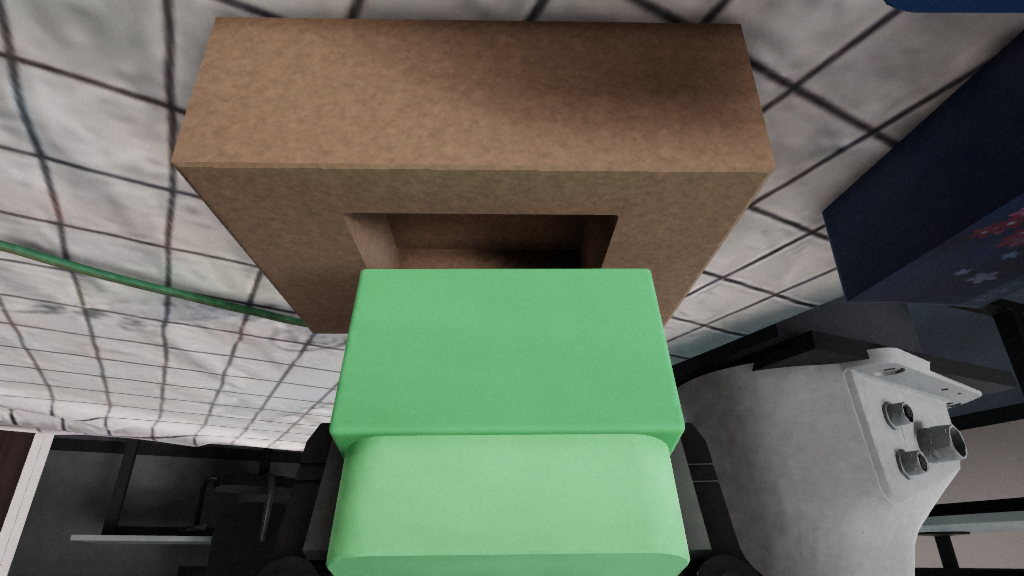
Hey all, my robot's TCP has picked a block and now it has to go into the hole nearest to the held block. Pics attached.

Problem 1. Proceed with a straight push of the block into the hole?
No. Tilt the block's tail end 14 degrees away from the camera, pivoting on its leading end. Shift the block 6.0 mm left and 11.6 mm away from the camera. Then push it straight in.

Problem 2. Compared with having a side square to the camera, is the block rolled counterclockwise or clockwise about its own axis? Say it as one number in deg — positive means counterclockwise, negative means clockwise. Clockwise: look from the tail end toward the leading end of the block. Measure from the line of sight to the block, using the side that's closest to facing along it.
-1
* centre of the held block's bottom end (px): (505, 348)
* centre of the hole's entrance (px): (484, 276)
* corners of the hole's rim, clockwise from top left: (341, 212), (619, 215), (583, 319), (390, 318)
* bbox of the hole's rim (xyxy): [341, 212, 619, 319]
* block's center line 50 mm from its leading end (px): (507, 557)
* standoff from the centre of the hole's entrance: 26.3 mm
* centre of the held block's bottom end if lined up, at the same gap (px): (482, 362)
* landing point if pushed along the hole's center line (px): (505, 257)
